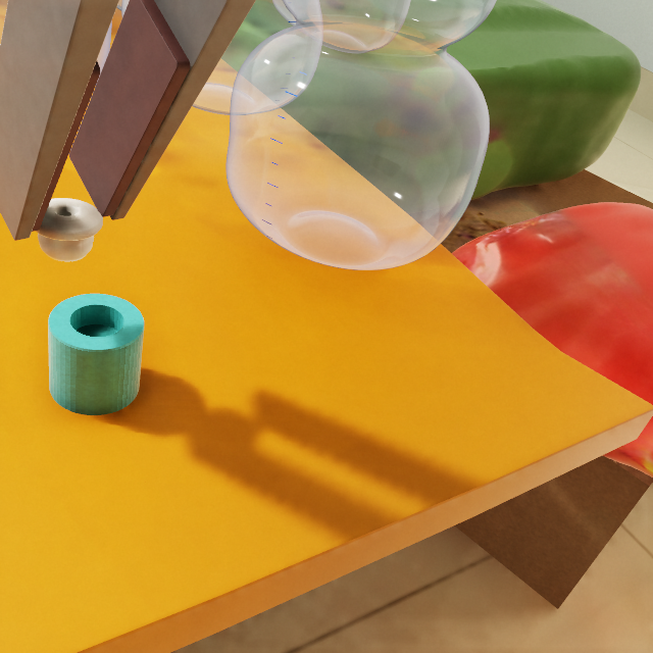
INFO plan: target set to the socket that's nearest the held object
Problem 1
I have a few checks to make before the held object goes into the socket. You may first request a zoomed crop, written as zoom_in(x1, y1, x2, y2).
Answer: zoom_in(0, 160, 230, 390)
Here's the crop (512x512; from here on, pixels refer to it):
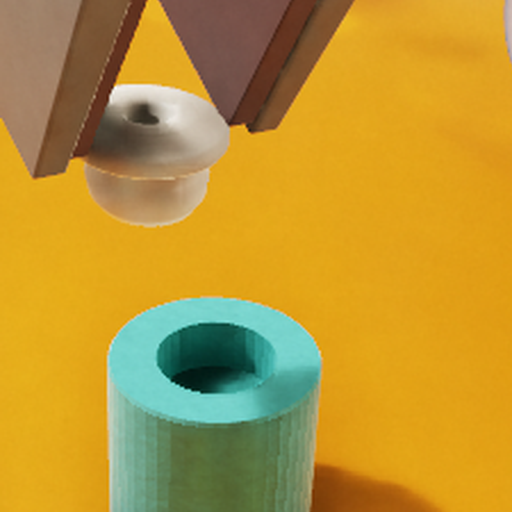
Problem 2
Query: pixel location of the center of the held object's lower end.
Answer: (147, 202)
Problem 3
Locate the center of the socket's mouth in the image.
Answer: (217, 357)
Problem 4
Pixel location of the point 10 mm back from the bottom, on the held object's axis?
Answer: (147, 124)
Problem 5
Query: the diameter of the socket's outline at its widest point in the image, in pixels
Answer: 121 px
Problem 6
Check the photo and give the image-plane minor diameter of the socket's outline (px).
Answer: 71 px
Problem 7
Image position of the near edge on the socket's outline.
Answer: (217, 394)
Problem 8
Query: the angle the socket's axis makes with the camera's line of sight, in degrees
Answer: 52°
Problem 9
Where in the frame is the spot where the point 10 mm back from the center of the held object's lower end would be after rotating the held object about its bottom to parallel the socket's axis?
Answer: (147, 125)
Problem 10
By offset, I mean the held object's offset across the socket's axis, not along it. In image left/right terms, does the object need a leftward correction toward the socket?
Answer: No
